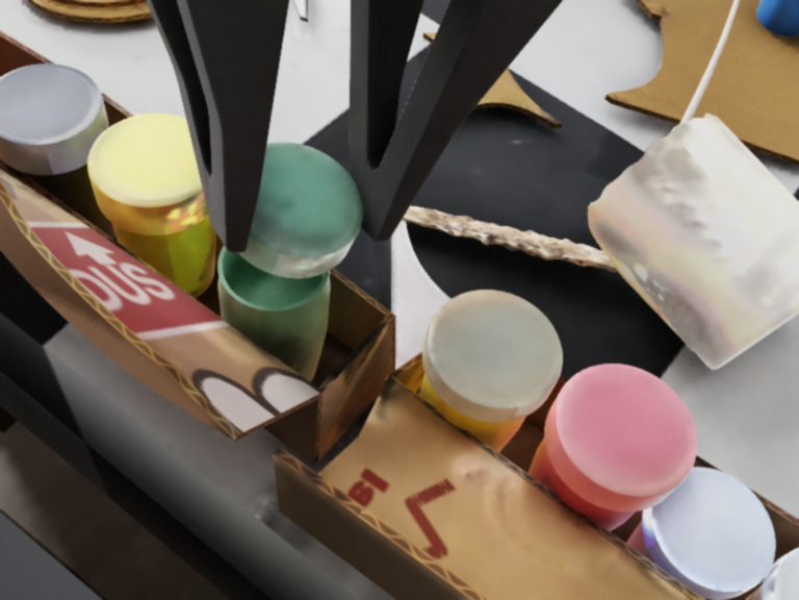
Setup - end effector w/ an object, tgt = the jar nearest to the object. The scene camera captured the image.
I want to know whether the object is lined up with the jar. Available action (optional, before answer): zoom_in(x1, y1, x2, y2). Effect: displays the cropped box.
zoom_in(130, 120, 380, 370)
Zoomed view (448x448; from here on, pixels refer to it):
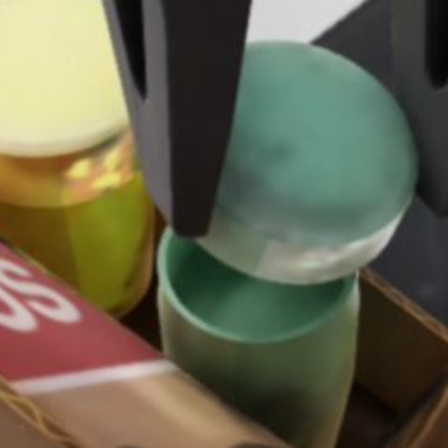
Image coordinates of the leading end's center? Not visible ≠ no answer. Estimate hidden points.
(282, 179)
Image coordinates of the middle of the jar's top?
(258, 258)
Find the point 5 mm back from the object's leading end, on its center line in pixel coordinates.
(291, 157)
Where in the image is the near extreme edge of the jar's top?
(259, 343)
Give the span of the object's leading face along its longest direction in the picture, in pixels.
247 px
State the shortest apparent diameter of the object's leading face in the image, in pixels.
196 px
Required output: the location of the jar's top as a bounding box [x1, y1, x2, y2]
[157, 179, 358, 342]
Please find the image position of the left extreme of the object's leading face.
(159, 162)
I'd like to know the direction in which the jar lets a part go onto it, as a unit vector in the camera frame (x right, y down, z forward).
[-0.11, 0.54, 0.83]
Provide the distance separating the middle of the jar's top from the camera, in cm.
19.5 cm
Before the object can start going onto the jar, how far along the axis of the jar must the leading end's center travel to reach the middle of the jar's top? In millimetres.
7.5 mm
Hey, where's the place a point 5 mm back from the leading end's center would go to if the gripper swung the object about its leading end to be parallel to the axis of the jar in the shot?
(282, 154)
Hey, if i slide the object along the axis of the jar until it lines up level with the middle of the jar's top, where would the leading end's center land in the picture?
(282, 215)
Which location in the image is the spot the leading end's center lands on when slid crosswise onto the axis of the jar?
(257, 223)
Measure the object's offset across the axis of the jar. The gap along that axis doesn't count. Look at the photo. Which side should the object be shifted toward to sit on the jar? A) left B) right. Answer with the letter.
A
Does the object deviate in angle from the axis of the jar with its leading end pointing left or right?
left
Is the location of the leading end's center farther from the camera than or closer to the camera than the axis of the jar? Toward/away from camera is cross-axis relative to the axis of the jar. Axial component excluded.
farther
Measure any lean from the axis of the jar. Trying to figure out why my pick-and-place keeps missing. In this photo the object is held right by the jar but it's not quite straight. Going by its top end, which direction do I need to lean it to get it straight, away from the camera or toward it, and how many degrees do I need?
Away from the camera, 4°
